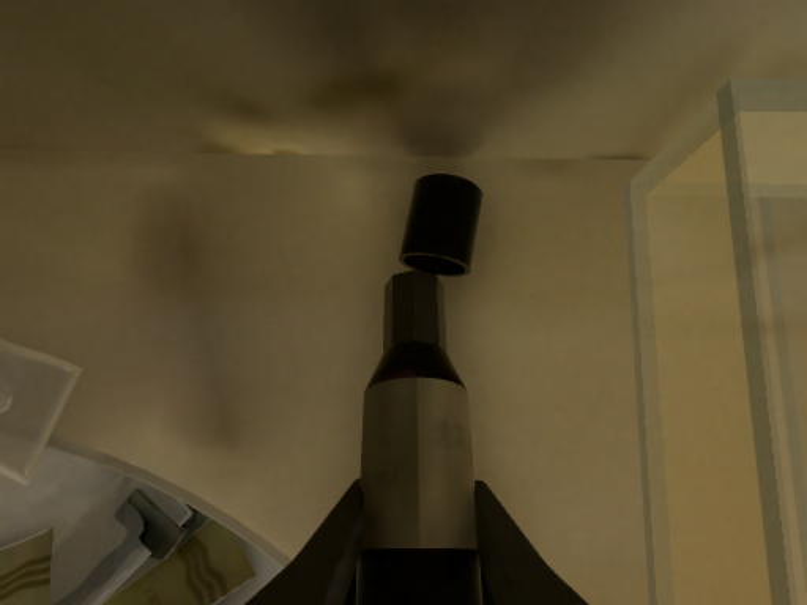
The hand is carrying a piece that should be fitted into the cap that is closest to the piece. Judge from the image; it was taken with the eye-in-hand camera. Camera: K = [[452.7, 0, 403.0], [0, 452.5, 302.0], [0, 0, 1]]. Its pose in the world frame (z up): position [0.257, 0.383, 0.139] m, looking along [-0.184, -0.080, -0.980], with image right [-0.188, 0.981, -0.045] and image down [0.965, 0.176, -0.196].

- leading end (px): [414, 286]
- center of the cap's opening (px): [434, 265]
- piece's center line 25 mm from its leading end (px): [415, 369]
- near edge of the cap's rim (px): [436, 256]
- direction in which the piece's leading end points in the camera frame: [0.00, -0.86, 0.51]
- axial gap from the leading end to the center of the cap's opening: 7.5 mm
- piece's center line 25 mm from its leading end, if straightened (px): [397, 374]
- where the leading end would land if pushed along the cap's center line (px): [418, 261]
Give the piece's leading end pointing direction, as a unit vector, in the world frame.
[-0.93, -0.19, -0.33]
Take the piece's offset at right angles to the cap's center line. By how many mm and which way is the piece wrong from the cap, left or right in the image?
4.6 mm left
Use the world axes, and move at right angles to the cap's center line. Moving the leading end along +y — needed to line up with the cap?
yes
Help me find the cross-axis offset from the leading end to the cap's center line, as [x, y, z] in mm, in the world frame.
[0.0, 4.5, -1.9]
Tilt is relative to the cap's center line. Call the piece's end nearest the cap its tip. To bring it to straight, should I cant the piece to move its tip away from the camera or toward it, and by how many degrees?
Tip toward the camera, 19.4°
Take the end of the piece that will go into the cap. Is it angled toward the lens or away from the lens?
Away from the lens
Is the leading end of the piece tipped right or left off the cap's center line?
left
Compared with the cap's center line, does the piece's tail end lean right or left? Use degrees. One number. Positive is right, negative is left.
10.3
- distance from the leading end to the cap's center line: 4.9 mm
